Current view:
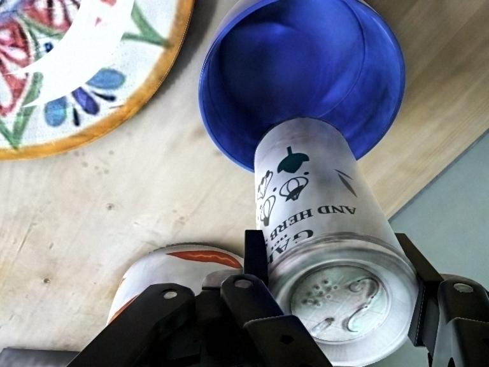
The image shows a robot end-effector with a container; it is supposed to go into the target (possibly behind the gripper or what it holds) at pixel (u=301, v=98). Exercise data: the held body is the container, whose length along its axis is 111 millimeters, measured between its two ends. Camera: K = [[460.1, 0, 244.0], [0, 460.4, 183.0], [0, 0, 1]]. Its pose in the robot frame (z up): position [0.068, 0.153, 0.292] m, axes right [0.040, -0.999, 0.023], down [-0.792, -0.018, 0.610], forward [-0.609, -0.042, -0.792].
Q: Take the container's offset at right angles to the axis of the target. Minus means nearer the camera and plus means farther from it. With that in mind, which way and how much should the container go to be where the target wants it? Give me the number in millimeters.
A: -22.3 mm

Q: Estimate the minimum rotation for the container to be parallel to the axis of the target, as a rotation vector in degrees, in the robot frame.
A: [2, -10, 0]

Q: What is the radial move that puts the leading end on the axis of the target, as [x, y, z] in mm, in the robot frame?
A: [23.4, 0.1, 0.0]

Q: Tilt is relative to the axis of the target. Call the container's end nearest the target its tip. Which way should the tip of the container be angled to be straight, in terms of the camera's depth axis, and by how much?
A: Toward the camera, 10°

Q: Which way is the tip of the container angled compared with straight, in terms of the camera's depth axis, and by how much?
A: Away from the camera, 10°

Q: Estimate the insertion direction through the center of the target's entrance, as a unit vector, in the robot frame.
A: [0.00, 0.00, -1.00]

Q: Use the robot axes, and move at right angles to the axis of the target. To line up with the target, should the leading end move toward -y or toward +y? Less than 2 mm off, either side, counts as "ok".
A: ok

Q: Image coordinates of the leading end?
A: (302, 162)

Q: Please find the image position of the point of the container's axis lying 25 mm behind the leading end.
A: (307, 184)

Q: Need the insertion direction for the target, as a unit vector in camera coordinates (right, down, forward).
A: [-0.02, -0.61, 0.79]

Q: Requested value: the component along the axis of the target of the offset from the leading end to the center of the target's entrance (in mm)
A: 24.5 mm

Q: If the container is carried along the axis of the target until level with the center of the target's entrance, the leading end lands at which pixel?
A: (296, 136)
